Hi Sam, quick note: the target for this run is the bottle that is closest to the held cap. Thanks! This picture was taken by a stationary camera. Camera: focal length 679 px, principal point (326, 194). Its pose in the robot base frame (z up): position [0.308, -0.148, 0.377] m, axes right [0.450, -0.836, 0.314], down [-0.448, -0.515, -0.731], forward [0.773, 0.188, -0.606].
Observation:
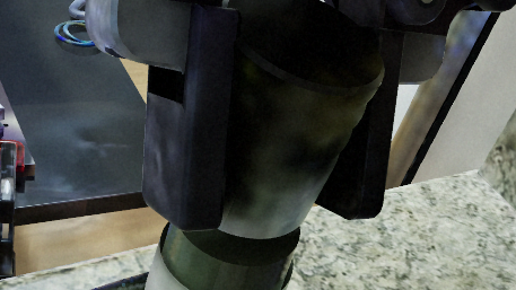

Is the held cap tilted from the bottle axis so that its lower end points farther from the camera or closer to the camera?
farther
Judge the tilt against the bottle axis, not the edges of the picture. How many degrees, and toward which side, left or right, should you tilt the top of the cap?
5 degrees, left
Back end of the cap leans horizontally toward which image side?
Right
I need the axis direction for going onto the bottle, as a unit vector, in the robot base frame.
[0.00, 0.00, -1.00]
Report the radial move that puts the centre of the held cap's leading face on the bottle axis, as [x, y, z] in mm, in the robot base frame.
[-0.4, -2.3, 0.0]
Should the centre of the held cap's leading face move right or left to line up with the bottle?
right
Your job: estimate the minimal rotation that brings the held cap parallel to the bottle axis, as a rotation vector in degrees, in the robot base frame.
[-5, 0, 0]
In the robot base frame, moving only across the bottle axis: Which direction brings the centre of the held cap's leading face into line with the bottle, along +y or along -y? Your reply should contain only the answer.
-y
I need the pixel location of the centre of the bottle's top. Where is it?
(239, 218)
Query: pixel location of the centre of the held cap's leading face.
(241, 181)
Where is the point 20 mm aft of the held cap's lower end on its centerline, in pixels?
(273, 109)
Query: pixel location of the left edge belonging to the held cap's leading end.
(170, 154)
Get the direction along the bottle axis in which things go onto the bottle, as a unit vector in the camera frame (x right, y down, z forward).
[-0.31, 0.73, 0.61]
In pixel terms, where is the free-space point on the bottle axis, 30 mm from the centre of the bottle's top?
(277, 105)
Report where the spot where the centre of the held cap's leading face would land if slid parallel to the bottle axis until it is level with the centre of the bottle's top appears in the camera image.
(231, 211)
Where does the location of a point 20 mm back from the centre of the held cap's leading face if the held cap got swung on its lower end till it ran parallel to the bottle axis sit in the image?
(266, 104)
